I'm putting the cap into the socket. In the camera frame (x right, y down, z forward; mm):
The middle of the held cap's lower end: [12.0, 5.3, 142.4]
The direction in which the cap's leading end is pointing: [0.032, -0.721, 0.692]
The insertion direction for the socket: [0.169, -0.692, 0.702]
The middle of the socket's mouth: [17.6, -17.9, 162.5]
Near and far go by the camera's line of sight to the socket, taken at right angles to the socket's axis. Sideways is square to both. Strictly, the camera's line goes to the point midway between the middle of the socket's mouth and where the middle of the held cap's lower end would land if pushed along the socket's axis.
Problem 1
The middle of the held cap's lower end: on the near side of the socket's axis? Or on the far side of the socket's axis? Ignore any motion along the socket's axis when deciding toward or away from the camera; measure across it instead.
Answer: far side
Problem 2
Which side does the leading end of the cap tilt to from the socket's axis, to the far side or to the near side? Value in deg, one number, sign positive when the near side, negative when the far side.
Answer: 1.2
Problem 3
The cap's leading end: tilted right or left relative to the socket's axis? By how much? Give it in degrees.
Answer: left, 7.9°
